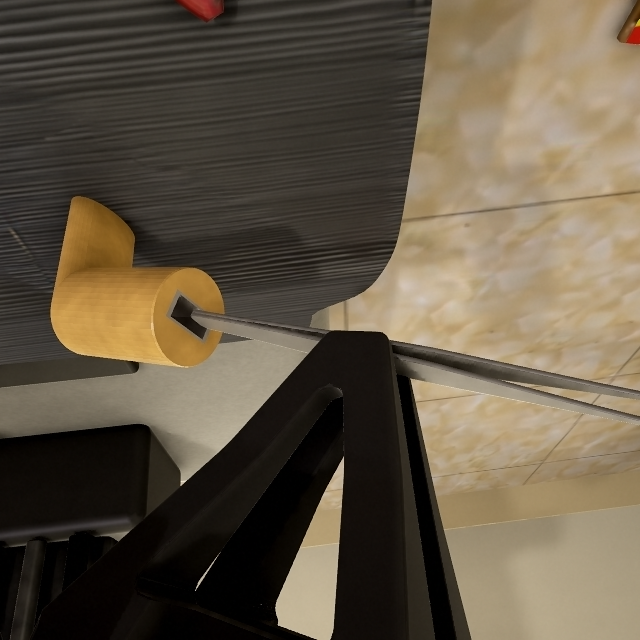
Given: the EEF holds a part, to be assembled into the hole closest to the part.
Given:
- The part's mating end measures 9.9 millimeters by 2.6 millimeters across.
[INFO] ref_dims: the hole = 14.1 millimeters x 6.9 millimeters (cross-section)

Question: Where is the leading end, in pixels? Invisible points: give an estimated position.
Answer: [197, 318]

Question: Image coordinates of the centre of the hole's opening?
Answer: [191, 317]

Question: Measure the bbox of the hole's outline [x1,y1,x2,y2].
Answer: [170, 294, 210, 339]

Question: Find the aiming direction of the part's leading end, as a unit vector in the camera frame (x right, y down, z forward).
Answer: [-0.82, -0.14, 0.56]

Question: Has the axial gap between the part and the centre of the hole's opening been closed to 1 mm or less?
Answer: Yes

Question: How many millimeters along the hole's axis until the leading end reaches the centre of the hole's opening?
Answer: 0.6 mm

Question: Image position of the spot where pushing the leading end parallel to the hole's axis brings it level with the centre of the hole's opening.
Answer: [195, 318]

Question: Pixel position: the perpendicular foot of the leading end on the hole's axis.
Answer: [193, 317]

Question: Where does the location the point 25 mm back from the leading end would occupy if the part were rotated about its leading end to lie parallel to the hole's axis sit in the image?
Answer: [268, 322]

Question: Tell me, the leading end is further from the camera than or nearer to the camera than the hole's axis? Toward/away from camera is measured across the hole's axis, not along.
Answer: Further

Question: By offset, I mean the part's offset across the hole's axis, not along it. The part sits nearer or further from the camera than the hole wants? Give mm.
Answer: Further, 1.6 mm.

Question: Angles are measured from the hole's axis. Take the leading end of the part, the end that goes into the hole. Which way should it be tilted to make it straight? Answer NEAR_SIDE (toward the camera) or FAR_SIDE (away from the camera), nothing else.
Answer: NEAR_SIDE

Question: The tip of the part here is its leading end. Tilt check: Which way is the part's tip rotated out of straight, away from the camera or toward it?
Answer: The tip is rotated 2.9° away from the camera.

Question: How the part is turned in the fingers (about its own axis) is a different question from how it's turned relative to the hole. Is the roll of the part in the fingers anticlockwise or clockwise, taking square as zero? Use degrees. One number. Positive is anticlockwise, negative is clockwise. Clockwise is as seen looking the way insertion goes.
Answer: 1.4

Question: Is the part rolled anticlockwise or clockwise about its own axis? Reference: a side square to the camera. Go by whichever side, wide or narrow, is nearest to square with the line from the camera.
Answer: Clockwise

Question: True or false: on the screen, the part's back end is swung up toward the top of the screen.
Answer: False

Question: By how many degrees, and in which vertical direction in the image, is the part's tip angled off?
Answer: 5.6° up

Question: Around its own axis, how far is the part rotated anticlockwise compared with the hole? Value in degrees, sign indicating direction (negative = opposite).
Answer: -1.8

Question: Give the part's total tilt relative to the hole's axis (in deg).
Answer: 6.3°
